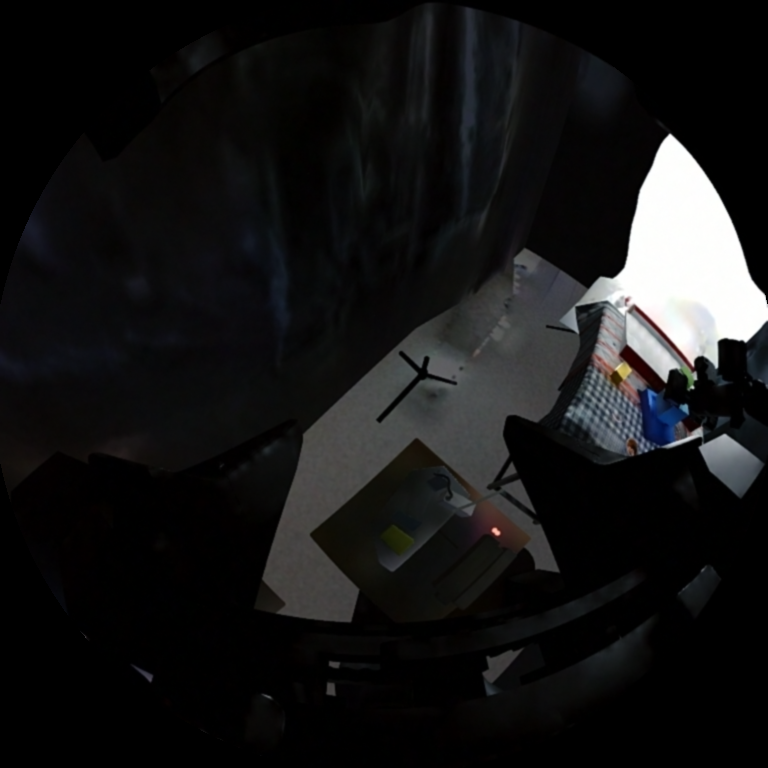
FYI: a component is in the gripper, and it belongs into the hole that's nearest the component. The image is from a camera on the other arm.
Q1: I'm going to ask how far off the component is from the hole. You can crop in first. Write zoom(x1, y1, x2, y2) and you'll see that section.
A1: zoom(610, 370, 710, 470)
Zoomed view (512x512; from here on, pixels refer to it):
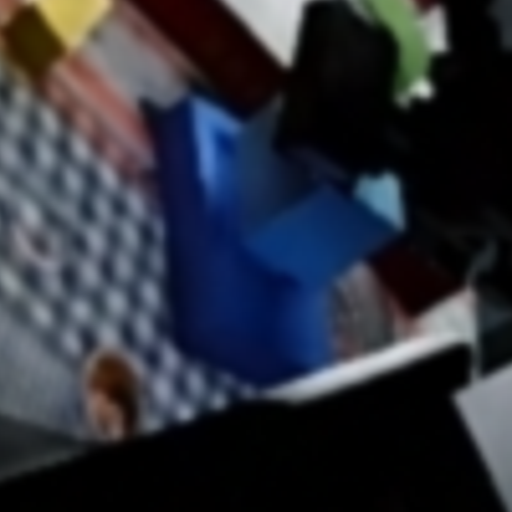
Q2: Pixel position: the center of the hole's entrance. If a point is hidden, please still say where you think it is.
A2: [256, 205]
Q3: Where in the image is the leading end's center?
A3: [274, 213]
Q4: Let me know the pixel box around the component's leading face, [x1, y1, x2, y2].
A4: [231, 133, 315, 293]
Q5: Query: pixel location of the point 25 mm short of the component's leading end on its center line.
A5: [310, 185]
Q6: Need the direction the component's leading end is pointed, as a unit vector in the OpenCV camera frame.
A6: [0.02, 0.53, 0.85]
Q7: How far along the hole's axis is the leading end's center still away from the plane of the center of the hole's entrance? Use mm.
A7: Hard to tell from this far: probably 0 to 62 mm. A closer look would settle it.
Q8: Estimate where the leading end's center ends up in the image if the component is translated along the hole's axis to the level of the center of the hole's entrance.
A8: [263, 220]
